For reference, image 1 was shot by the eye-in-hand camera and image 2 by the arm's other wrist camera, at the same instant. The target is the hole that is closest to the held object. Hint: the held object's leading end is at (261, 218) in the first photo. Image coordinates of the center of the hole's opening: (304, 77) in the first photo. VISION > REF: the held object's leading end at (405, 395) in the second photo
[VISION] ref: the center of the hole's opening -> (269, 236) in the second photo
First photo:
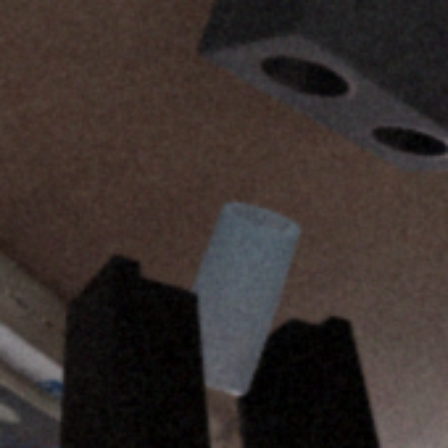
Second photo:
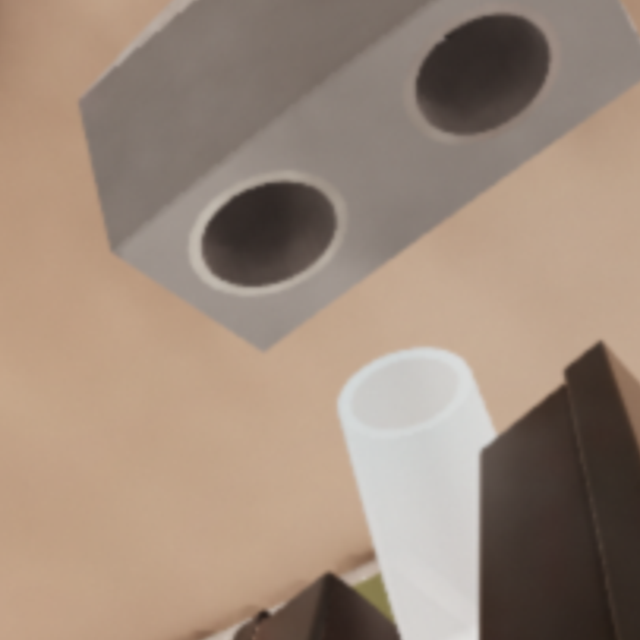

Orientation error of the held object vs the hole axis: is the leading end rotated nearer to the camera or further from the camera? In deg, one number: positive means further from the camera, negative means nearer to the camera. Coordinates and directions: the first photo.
6.1
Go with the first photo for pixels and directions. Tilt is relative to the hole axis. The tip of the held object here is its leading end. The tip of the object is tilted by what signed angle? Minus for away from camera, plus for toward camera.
-6.1°
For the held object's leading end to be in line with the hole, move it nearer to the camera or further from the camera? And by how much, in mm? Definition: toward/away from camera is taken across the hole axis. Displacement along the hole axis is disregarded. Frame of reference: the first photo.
nearer, 8.5 mm
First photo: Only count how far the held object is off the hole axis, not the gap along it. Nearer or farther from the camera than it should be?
farther
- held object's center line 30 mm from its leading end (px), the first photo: (208, 370)
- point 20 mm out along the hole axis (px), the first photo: (273, 178)
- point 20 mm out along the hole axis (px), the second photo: (317, 356)
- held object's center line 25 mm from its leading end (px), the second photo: (470, 590)
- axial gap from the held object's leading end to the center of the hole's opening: 26.4 mm
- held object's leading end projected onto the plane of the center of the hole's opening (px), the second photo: (332, 236)
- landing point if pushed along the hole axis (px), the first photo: (301, 91)
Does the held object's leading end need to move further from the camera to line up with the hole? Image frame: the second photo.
no
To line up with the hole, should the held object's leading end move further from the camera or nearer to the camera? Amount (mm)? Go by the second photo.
nearer, 4.5 mm
